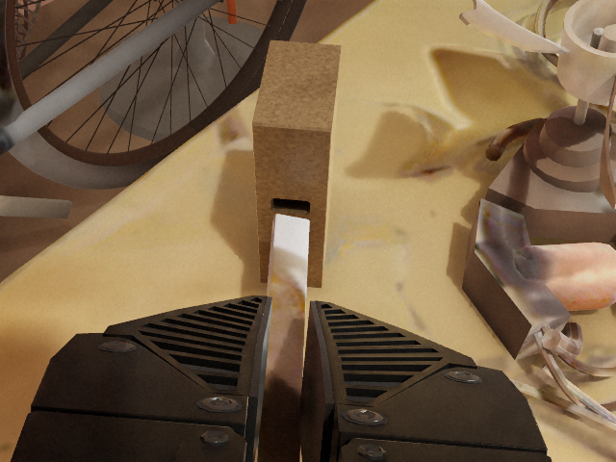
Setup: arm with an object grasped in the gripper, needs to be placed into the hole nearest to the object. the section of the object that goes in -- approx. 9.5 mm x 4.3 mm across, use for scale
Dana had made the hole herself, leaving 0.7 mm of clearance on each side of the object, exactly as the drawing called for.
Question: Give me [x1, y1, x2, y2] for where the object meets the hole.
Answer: [220, 150, 420, 350]
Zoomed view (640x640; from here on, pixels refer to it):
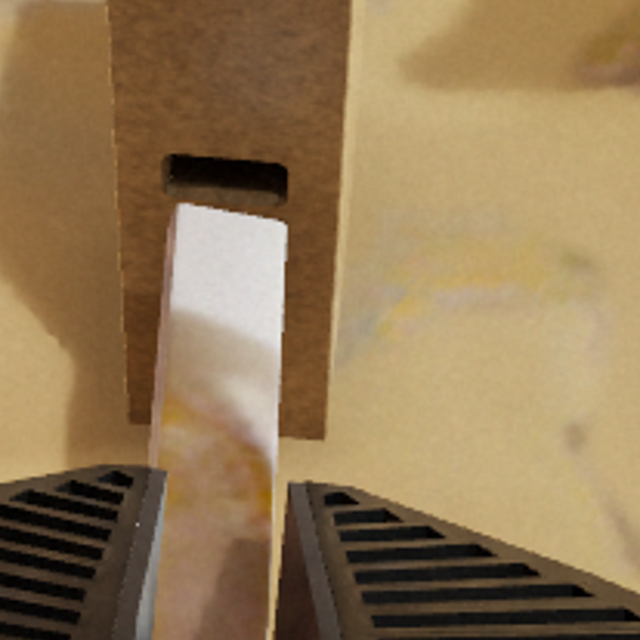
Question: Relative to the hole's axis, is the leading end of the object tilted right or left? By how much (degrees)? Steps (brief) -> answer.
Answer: Leading end at (226, 228)
30 mm back along its center line: (208, 543)
If it were straight, that would be at (181, 533)
The difference has a component of 28.5 px right
At about 13.58 px/mm, that's 28.5 / 13.58 = 2.1 mm
Its back end leans asin(2.1 / 30) = 4° that way, so its leading end points left
Final answer: Left, 4 degrees
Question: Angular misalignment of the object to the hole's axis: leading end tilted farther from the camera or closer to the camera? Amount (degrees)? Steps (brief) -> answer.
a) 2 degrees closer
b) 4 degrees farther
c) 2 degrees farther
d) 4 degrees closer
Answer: Leading end at (226, 228)
30 mm back along its center line: (208, 543)
If it were straight, that would be at (181, 533)
The difference has a component of 6.6 px farther from the camera
At about 7.37 px/mm, that's 6.6 / 7.37 = 0.9 mm
Its back end leans asin(0.9 / 30) = 2° that way, so its leading end points closer to the camera
Final answer: a
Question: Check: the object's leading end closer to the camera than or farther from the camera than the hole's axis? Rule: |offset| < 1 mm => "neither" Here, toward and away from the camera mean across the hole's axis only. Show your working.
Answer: Leading end at (226, 228), hole at (224, 180)
Gap along the axis ≈ 7.2 mm
Pushed straight in, it lands at (236, 164)
Its miss has a component of 18.1 px closer to the camera
Scale that way ≈ 7.9 px/mm
Offset = 18.1 / 7.9 = 2.3 mm
Final answer: Closer
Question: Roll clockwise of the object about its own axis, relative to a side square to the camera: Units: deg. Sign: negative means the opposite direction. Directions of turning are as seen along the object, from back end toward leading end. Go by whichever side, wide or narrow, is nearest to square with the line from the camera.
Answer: +10
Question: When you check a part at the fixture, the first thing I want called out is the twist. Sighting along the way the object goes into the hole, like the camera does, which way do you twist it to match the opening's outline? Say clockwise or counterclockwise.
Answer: counterclockwise
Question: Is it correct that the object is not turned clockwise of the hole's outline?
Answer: No
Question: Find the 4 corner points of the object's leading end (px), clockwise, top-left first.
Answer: (176, 202), (288, 221), (276, 253), (165, 234)
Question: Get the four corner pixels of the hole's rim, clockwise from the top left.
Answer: (161, 152), (289, 163), (287, 207), (162, 197)
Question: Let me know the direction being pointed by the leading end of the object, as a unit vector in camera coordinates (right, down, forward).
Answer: [0.03, -0.79, 0.62]
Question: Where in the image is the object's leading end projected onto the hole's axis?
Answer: (215, 244)
